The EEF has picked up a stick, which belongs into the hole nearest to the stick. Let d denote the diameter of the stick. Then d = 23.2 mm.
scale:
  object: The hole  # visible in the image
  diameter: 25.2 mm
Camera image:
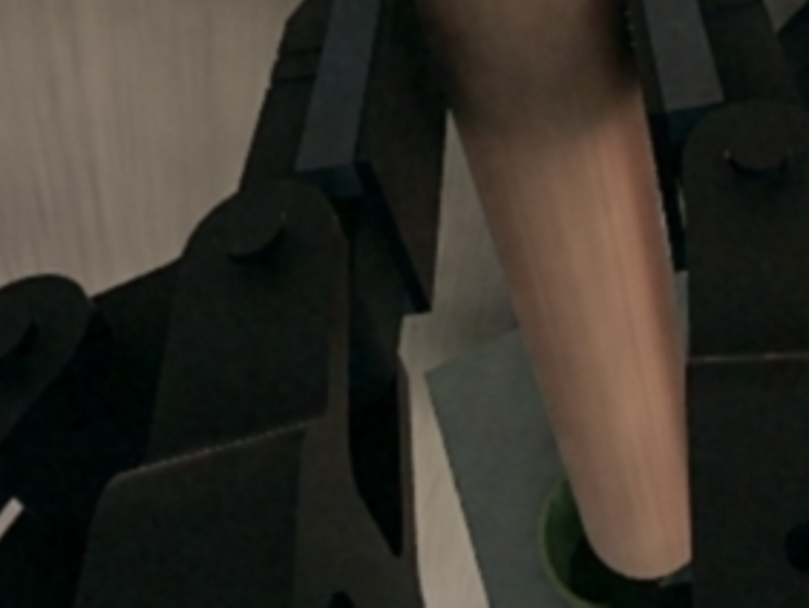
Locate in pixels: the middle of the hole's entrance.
(611, 527)

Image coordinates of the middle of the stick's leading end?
(647, 511)

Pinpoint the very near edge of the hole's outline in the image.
(636, 600)

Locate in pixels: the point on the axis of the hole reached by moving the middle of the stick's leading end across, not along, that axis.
(608, 519)

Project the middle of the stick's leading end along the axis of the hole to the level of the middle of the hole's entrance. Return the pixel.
(649, 518)

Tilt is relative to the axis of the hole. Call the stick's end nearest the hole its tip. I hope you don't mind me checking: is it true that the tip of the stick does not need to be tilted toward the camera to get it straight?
Yes

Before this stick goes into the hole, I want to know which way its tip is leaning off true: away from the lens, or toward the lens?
Toward the lens

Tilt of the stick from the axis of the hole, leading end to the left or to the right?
left

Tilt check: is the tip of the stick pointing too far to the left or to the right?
left
